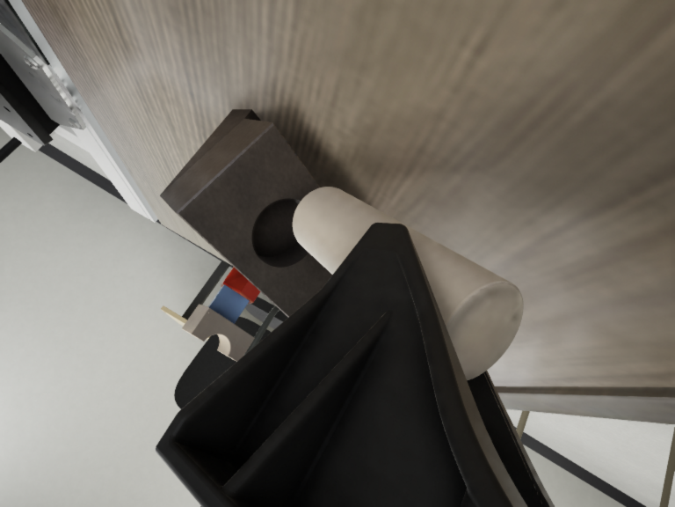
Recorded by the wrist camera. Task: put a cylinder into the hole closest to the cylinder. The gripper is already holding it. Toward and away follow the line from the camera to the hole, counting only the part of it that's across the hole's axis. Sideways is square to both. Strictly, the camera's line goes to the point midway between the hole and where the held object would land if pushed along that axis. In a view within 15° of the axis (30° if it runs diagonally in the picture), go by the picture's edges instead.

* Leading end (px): (324, 220)
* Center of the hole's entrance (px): (285, 233)
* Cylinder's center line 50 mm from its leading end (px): (392, 269)
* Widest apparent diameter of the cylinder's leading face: 69 px
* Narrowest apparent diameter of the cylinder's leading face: 57 px
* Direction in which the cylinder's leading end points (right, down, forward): [-0.47, -0.38, 0.79]
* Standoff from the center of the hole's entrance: 20 mm
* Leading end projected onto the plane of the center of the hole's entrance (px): (302, 209)
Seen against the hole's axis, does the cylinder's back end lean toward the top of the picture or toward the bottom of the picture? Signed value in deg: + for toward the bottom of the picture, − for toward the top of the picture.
+5.4
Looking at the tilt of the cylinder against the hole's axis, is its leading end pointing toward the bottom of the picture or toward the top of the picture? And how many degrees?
Up, 5.4°
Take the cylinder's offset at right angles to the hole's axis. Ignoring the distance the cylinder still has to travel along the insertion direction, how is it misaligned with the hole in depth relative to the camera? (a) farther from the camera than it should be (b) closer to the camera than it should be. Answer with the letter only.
a
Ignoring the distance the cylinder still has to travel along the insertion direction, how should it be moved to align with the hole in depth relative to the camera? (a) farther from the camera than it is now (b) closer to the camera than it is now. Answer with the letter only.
b
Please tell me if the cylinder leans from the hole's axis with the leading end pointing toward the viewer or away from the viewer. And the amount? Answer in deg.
Away, 1.3°
